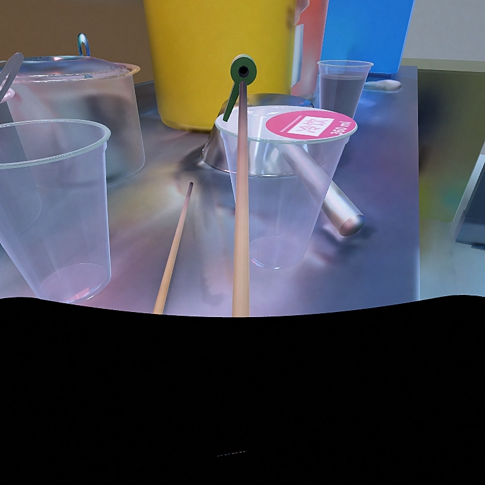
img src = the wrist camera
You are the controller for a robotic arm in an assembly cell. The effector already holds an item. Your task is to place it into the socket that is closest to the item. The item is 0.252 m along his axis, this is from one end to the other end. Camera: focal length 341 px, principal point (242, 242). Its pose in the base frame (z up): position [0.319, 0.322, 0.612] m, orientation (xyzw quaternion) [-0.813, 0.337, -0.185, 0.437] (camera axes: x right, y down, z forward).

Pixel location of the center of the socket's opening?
(243, 71)
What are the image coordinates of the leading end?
(243, 84)
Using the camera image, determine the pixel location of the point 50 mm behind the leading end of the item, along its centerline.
(242, 132)
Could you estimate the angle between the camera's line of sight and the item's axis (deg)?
28.0°
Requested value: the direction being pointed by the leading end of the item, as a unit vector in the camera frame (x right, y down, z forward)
[0.01, -0.80, 0.60]
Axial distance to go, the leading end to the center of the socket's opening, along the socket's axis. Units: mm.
Can't tell exactly when looking along the axis: about 1 to 26 mm. A side view would help.
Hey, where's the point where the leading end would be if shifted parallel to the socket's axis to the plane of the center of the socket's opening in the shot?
(242, 81)
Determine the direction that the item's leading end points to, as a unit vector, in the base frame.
[0.67, 0.66, 0.33]
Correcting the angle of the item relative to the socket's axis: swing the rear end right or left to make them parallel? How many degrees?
Right, 1.0°
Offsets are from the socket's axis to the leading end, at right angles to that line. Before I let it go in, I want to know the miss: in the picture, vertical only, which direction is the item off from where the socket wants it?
Down
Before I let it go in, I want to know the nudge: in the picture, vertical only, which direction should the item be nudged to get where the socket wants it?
Up
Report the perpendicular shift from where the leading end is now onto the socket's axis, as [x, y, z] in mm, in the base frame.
[0.3, -0.3, 5.5]
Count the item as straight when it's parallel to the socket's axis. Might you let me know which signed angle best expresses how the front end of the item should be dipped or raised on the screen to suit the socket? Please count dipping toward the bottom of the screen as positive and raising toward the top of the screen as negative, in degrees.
+19.5°
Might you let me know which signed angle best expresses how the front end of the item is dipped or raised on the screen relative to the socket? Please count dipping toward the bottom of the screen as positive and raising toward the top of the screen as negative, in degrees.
-19.5°
